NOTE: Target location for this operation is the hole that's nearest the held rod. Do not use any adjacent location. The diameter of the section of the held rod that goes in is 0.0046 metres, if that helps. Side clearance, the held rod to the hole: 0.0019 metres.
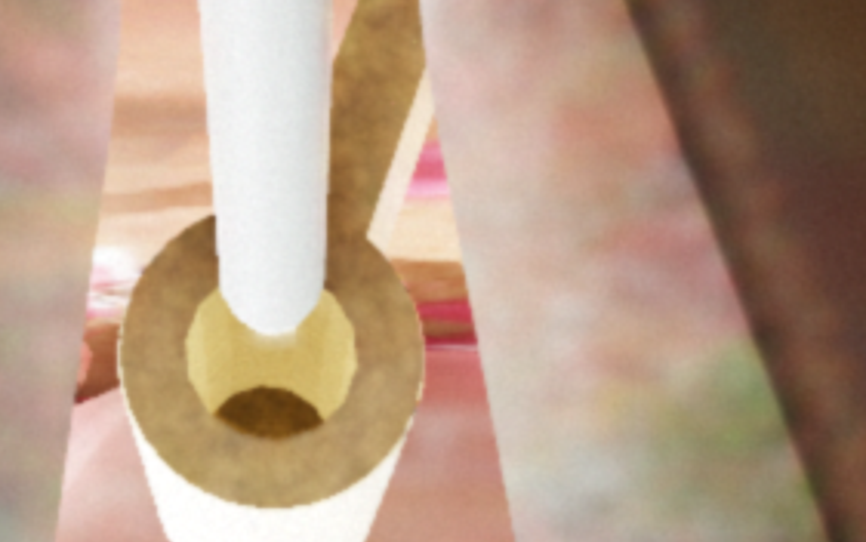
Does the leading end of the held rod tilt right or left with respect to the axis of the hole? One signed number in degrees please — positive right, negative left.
0.6

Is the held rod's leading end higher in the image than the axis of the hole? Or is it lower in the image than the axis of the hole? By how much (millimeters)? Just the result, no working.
0 mm

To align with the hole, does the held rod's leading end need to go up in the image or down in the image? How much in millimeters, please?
0 mm

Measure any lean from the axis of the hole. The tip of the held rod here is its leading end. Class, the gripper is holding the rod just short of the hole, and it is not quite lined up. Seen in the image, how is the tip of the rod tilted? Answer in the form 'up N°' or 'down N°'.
down 7.0°

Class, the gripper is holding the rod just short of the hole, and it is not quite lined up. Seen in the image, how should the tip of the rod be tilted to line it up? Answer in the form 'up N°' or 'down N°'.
up 7.0°
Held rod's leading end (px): (272, 305)
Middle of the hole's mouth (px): (271, 352)
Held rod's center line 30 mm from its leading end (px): (266, 45)
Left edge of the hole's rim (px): (185, 353)
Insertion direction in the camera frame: [0.04, 0.38, 0.92]
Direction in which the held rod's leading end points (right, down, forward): [0.05, 0.49, 0.87]

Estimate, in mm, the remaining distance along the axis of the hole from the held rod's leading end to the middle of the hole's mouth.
Can't tell exactly when looking along the axis: about 6 to 20 mm. A look from the side would help.
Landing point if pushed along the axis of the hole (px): (270, 351)
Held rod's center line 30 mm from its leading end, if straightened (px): (277, 146)
